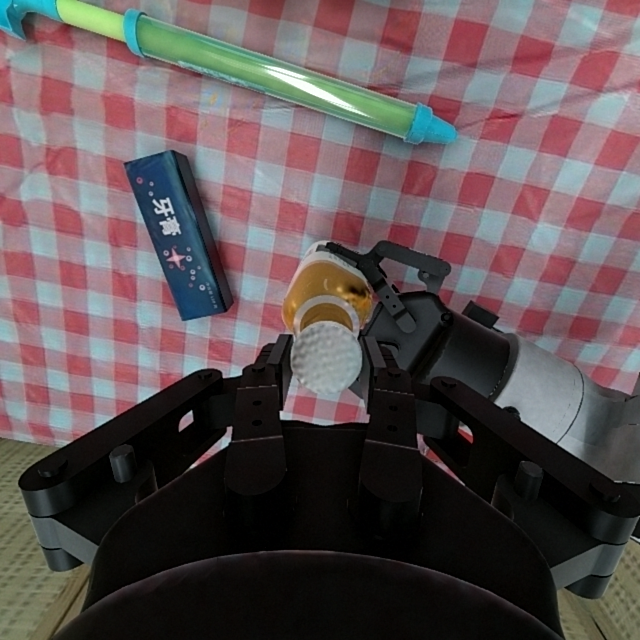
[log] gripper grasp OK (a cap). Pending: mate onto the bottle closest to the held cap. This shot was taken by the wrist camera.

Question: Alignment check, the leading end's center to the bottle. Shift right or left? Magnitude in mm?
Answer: 0.2 mm left
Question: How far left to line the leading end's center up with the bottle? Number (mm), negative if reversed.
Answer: 0.2
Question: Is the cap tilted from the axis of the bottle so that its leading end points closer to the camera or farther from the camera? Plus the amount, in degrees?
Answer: 18° farther
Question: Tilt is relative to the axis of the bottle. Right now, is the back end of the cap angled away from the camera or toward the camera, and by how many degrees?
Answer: Toward the camera, 18 degrees
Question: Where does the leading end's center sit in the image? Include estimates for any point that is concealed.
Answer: (326, 354)
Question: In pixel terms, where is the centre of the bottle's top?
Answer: (326, 334)
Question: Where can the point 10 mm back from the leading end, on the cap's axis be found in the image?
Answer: (326, 358)
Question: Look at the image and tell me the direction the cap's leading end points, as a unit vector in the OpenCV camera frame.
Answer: [0.03, -0.06, 1.00]
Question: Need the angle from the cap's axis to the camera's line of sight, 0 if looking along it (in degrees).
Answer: 10
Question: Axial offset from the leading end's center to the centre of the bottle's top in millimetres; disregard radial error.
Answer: 24.5 mm
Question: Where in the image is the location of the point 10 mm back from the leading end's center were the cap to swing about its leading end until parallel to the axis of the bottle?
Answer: (326, 364)
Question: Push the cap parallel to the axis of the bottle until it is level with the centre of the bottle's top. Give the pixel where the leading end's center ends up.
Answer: (326, 335)
